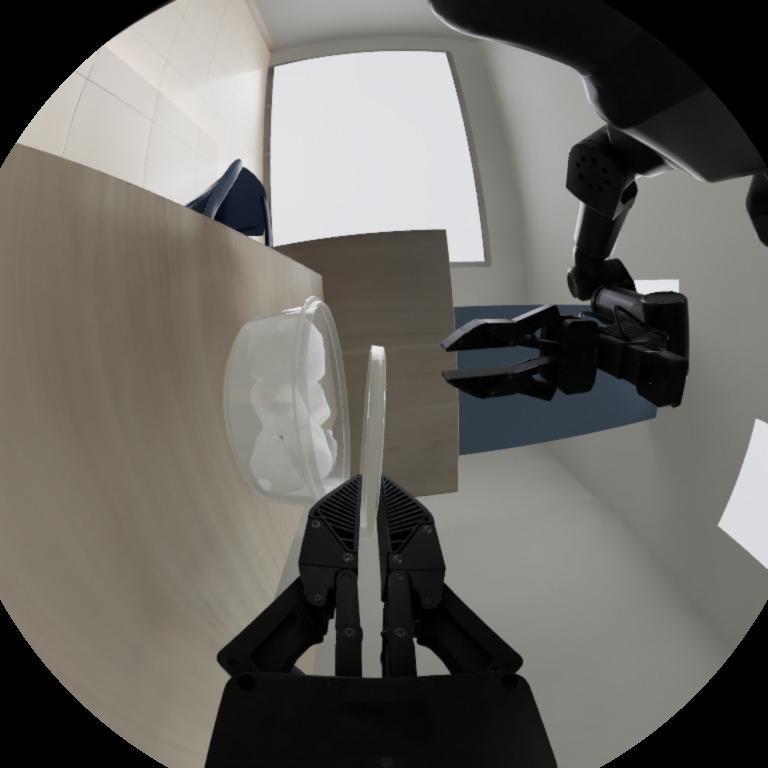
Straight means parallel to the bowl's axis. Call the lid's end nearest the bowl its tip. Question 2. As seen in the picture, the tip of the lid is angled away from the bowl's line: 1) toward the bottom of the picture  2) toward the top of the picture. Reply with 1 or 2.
2

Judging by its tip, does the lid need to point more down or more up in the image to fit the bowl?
down

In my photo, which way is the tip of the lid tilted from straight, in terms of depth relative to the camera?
Toward the camera

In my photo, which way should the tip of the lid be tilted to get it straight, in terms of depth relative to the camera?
Away from the camera

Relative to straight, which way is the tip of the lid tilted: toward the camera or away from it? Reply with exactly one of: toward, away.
toward

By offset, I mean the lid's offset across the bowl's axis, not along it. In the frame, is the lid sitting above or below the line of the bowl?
Below

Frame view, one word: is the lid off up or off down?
down

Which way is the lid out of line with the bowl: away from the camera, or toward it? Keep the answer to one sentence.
It is out of line away from the camera.

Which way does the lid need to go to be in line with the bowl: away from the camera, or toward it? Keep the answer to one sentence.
It needs to go toward the camera.

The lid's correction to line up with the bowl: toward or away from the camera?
Toward
